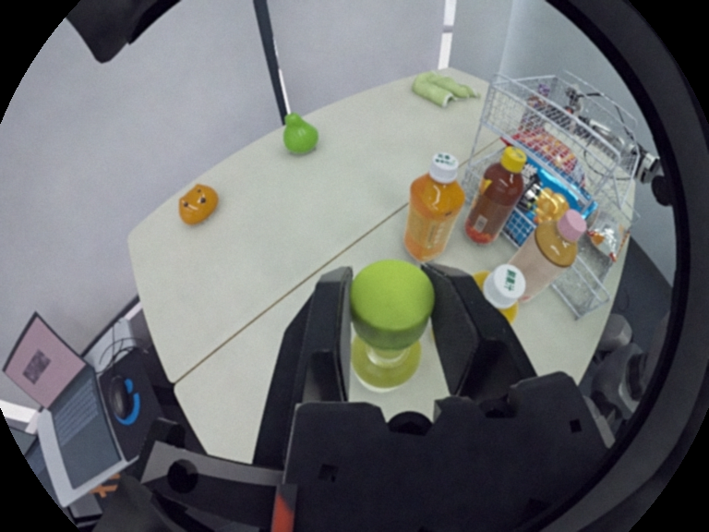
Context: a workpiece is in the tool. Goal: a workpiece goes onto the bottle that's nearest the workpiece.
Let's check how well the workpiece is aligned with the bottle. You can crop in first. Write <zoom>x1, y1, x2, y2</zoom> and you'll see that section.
<zoom>310, 250, 480, 420</zoom>
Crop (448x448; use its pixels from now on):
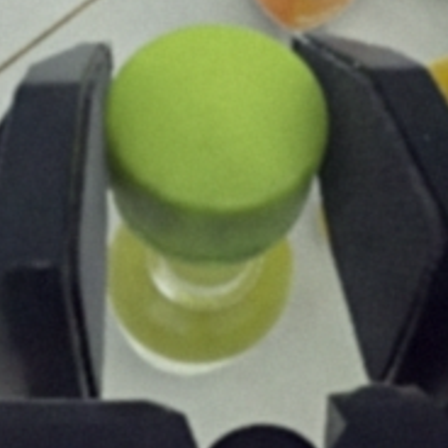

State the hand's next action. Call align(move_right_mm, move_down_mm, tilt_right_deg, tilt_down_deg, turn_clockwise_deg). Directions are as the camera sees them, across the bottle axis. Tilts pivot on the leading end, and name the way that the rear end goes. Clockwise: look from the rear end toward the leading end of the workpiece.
align(4.4, -5.8, 0, 11, 0)

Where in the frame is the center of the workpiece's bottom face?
(209, 175)

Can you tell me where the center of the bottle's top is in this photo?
(208, 239)

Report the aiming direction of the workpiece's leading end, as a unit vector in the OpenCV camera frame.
[0.06, 0.63, 0.77]

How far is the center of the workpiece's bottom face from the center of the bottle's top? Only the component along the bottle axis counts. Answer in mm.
Can't tell exactly when looking along the axis: roughly 63 to 81 mm. A look from the side would help.

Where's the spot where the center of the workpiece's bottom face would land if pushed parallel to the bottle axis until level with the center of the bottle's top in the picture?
(191, 263)

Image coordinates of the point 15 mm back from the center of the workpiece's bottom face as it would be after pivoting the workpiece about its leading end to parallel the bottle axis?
(216, 139)

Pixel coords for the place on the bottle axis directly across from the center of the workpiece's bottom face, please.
(236, 137)

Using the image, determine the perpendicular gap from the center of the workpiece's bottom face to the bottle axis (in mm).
7.2 mm
